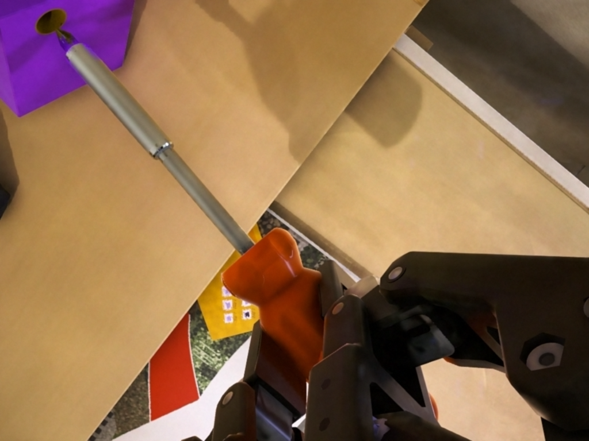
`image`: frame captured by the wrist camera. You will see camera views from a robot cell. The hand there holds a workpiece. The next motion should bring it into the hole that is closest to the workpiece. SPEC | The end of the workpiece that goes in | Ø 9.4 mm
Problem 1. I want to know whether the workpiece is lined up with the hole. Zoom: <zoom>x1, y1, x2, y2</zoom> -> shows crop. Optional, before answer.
<zoom>10, 0, 150, 140</zoom>
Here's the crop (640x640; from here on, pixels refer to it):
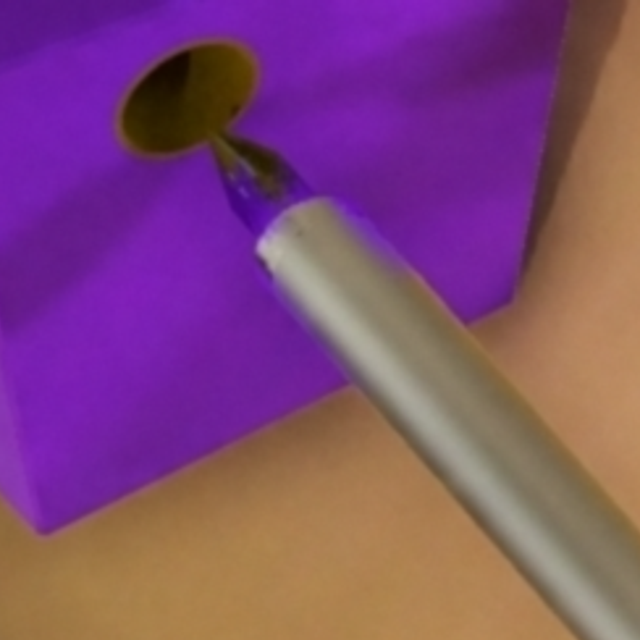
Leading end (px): (212, 132)
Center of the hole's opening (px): (188, 99)
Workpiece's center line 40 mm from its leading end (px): (551, 522)
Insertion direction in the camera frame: [-0.65, -0.75, -0.14]
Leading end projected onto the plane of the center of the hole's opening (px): (202, 121)

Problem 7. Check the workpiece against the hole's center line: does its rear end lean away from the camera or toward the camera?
Toward

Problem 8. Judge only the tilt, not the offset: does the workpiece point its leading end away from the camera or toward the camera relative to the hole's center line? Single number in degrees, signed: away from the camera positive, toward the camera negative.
8

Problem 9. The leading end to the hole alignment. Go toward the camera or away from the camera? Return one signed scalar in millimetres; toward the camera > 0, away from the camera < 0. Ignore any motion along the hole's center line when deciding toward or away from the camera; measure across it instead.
3

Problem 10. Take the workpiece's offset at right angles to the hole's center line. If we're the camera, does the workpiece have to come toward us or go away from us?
toward us

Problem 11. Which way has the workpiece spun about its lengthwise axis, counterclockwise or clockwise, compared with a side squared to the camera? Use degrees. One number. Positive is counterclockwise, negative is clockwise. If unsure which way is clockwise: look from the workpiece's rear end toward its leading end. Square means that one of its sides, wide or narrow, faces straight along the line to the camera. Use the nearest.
-24

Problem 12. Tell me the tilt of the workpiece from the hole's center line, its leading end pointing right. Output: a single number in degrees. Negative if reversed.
1
